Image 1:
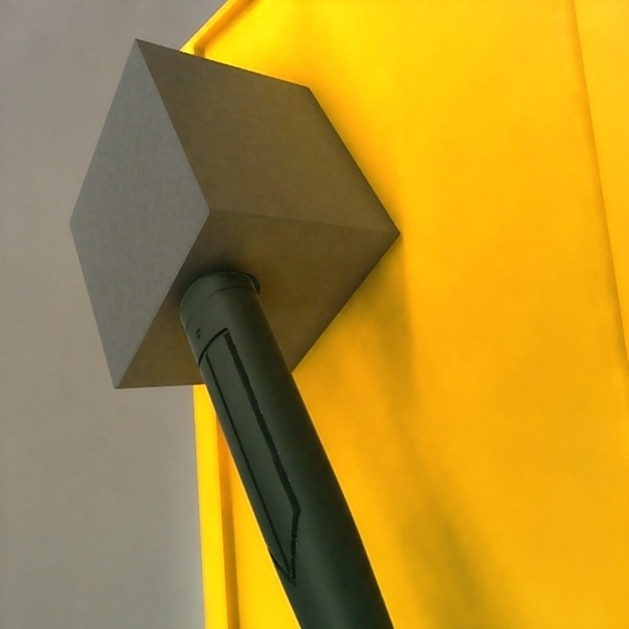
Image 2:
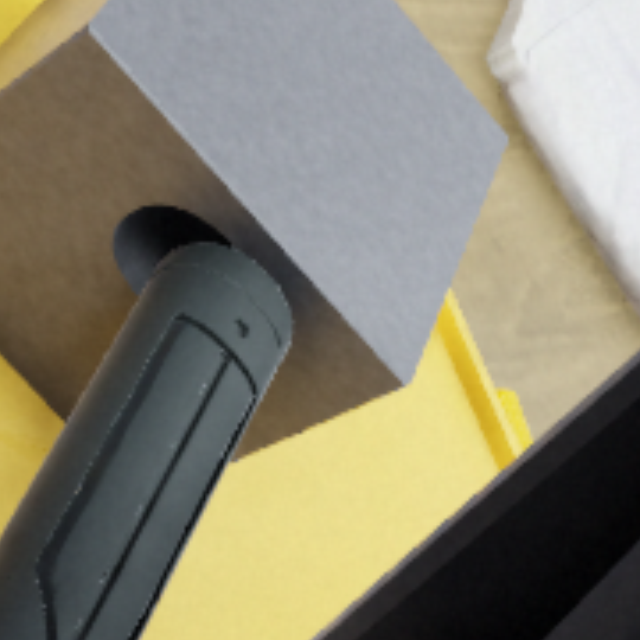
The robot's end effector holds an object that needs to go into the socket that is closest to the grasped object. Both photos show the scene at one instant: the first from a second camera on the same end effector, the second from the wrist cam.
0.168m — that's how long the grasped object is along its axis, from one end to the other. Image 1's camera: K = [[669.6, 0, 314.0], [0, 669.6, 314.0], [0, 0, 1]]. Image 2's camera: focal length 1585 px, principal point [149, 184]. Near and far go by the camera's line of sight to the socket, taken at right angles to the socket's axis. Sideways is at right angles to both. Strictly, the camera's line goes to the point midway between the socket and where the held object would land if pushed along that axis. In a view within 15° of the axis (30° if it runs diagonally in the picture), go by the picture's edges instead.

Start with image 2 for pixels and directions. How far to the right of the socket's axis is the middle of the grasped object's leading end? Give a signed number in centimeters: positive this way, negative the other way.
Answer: 0.55
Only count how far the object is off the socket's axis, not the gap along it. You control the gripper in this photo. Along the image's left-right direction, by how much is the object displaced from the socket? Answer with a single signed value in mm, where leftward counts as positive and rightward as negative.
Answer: -5.5 mm
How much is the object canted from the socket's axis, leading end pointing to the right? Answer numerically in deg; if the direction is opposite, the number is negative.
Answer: -0.5
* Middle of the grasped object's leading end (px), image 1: [213, 294]
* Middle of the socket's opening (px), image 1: [220, 304]
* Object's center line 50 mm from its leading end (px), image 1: [299, 508]
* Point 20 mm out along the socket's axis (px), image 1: [250, 378]
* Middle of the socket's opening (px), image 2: [187, 275]
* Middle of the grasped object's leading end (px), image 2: [230, 293]
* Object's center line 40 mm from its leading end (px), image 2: [100, 528]
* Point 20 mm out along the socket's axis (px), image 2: [124, 380]
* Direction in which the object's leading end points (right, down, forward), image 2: [0.37, -0.55, 0.75]
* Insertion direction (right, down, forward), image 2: [0.38, -0.55, 0.74]
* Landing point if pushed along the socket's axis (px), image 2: [232, 289]
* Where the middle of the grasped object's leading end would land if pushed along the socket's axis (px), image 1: [212, 291]
